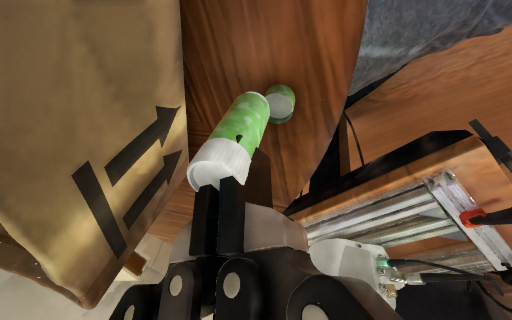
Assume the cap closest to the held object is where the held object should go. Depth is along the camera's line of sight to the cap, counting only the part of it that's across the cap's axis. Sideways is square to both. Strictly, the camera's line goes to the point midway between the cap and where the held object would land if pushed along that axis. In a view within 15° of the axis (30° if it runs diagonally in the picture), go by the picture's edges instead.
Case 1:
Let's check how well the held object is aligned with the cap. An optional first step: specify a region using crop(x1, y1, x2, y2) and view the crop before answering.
crop(150, 30, 340, 220)
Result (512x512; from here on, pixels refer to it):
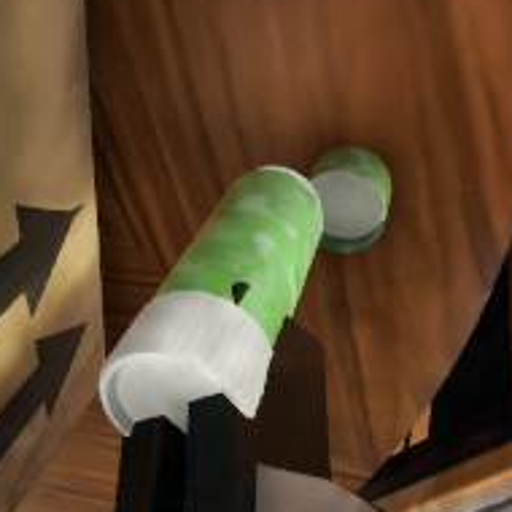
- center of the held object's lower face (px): x=278, y=206
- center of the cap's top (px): x=343, y=202
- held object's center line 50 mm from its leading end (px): x=185, y=390
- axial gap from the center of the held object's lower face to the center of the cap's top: 18.3 mm
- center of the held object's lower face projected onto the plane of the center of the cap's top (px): x=299, y=166
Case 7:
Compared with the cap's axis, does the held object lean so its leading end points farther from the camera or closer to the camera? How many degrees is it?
0°
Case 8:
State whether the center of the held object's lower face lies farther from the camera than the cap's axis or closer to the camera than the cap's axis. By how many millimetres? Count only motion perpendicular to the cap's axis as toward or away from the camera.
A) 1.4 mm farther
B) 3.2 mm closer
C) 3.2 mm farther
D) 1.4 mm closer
B
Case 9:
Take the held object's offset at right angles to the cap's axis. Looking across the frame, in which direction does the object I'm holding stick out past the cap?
To the left.
